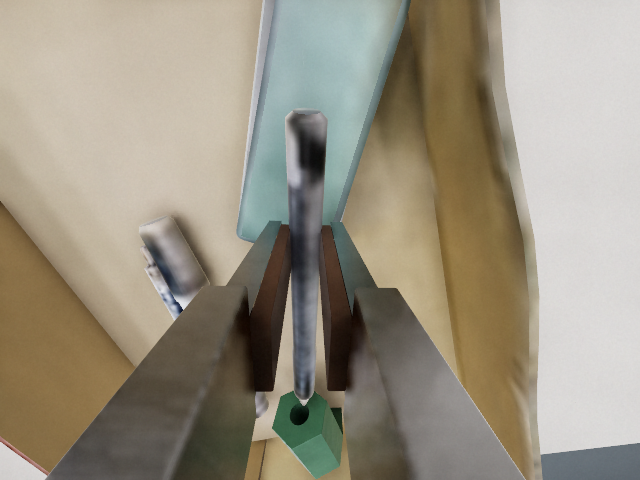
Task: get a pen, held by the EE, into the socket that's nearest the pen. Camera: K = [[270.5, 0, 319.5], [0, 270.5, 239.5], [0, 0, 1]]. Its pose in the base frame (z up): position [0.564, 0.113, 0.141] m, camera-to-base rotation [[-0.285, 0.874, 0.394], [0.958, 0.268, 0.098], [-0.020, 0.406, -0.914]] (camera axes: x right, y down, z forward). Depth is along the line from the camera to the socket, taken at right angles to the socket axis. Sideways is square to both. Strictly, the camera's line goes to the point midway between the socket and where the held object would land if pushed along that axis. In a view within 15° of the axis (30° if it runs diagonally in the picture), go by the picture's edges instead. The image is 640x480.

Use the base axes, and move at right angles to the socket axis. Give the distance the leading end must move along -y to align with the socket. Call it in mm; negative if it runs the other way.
+2.1
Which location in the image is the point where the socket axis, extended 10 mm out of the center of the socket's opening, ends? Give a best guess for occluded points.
(294, 406)
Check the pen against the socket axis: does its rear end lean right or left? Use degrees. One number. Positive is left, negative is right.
-11
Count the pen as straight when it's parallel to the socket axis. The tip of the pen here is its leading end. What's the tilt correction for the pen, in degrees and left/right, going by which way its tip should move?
11° right
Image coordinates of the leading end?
(303, 405)
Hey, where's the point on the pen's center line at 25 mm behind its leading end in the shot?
(304, 385)
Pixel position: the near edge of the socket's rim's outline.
(304, 422)
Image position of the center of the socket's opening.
(299, 413)
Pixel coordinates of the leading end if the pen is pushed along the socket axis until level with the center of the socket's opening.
(304, 405)
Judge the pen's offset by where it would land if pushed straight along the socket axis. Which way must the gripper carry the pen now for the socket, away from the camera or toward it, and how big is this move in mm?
Toward the camera, 1.8 mm.
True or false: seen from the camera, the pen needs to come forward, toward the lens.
True
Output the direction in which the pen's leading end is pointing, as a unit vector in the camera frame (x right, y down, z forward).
[-0.04, 0.79, 0.61]
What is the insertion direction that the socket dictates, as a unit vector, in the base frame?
[0.85, 0.49, -0.20]
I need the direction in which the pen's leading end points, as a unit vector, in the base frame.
[0.94, 0.23, -0.24]
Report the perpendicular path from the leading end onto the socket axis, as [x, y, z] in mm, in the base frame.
[2.1, -2.1, 3.9]
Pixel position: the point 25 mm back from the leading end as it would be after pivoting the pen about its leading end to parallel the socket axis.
(291, 383)
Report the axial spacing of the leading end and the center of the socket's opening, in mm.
0.9
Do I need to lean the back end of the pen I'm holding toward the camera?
No.
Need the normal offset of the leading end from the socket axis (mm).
4.9
